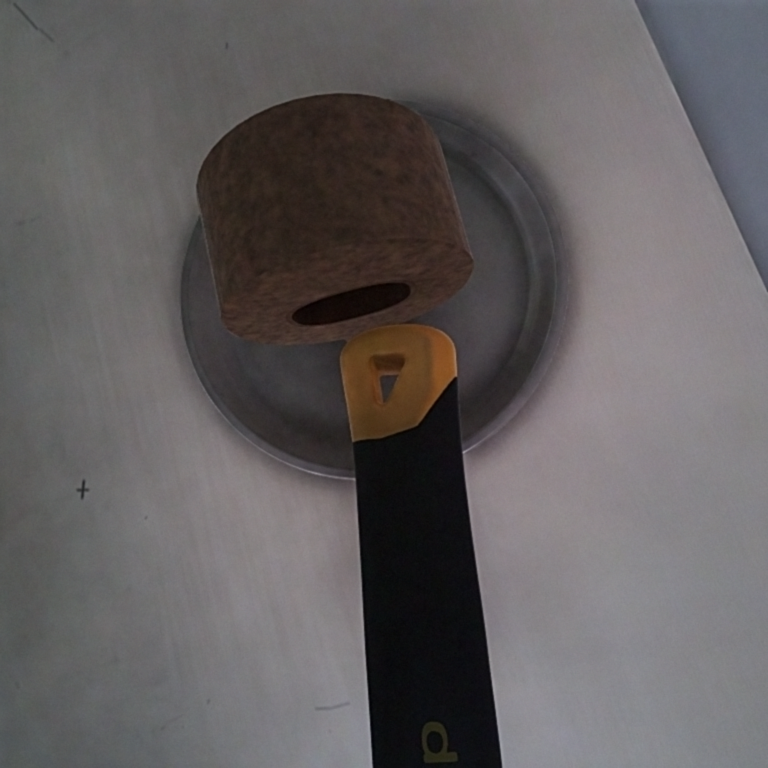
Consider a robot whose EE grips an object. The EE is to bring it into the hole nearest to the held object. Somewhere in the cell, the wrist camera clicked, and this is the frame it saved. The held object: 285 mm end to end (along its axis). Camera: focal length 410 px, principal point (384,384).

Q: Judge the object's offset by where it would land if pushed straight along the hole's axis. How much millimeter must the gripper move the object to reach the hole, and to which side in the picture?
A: 11.7 mm to the left
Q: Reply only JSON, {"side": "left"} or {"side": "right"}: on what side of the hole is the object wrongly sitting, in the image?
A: {"side": "right"}
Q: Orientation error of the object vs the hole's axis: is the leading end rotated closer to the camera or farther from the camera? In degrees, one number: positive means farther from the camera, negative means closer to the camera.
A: 8
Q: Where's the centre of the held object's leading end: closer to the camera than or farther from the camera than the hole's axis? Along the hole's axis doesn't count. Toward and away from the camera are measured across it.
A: Closer
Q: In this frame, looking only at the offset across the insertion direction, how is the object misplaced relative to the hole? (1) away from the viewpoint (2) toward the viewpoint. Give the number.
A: 2
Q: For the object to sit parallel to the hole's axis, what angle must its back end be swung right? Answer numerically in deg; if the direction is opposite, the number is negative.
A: 9
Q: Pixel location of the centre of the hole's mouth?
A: (352,305)
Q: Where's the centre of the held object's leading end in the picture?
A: (395,333)
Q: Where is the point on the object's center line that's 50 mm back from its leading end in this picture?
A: (408,491)
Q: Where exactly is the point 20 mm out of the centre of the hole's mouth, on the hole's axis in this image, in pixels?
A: (365,362)
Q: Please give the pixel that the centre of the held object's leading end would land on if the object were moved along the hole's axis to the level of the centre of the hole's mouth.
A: (385,293)
